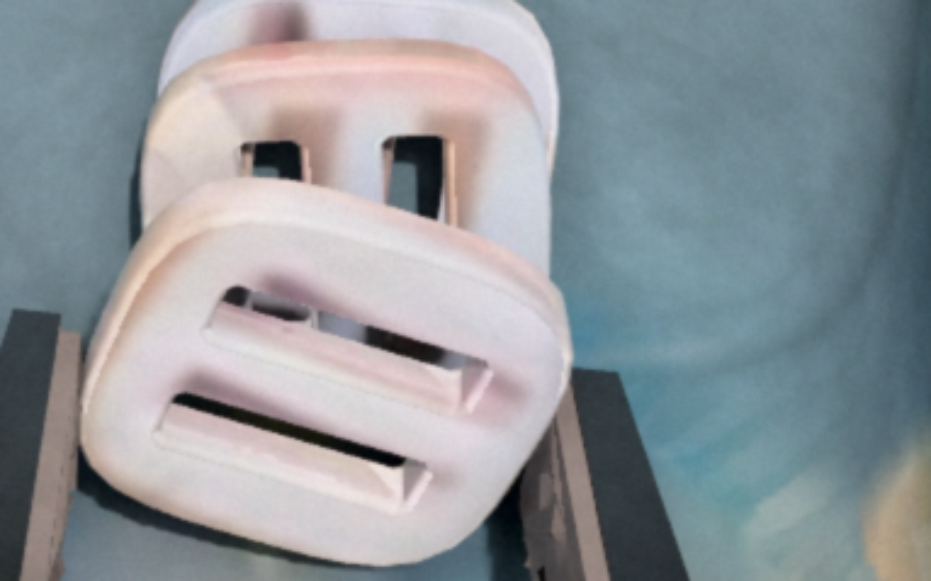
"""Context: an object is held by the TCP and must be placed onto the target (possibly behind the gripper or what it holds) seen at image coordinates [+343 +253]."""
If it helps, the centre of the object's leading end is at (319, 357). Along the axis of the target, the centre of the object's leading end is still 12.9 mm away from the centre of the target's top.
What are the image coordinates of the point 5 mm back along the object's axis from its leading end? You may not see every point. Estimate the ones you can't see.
(318, 397)
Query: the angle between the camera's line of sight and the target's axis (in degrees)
35
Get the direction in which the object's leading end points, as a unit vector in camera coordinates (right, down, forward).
[0.06, -0.57, 0.82]
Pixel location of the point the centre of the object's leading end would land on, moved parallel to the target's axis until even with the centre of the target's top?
(319, 273)
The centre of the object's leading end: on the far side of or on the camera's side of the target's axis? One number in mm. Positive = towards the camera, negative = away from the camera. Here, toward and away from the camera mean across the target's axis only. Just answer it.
-2.4
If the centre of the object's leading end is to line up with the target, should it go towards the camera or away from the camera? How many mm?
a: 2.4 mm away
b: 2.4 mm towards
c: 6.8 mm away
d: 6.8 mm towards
b
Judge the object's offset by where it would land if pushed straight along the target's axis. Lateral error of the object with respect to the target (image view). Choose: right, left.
Left
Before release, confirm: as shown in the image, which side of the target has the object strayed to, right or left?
Left
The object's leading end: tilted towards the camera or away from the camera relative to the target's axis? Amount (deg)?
5° towards
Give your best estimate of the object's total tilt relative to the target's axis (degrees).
5
